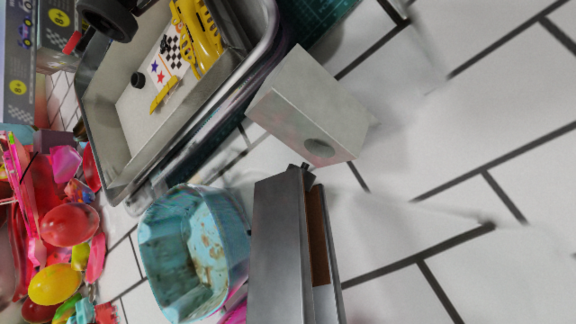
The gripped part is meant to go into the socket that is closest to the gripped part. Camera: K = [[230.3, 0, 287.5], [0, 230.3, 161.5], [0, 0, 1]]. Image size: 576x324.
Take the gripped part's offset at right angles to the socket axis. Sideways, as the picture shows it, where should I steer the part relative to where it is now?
Further right
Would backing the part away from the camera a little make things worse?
Yes
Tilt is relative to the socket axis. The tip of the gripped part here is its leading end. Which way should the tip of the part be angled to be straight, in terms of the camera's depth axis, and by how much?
Away from the camera, 17.1°
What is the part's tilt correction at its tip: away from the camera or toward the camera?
The tip needs 17.1° away from the camera.
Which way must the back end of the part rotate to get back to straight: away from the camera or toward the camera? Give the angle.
Toward the camera, 17.1°
